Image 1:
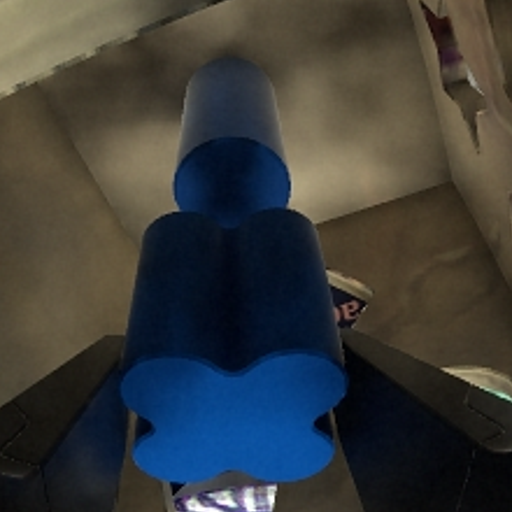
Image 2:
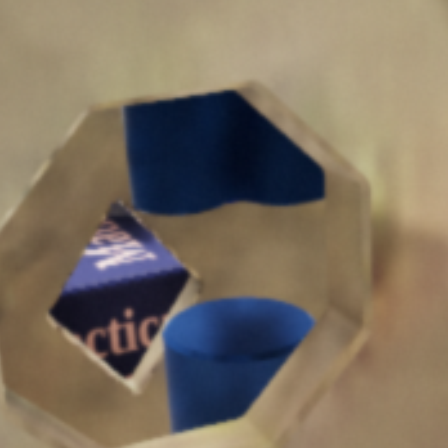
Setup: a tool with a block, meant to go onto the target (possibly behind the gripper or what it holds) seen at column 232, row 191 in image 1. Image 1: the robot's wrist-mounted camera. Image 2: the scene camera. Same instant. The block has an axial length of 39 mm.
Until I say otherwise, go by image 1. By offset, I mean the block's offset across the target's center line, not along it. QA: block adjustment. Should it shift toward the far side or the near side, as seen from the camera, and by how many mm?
Near side, 5.9 mm
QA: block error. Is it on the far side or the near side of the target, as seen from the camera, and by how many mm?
Far side, 5.9 mm
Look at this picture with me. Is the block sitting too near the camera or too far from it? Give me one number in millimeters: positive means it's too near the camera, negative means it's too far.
-5.9 mm
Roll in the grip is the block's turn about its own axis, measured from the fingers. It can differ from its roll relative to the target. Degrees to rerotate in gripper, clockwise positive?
+3°
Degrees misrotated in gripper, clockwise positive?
-3°
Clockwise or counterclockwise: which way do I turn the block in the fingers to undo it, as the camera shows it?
clockwise
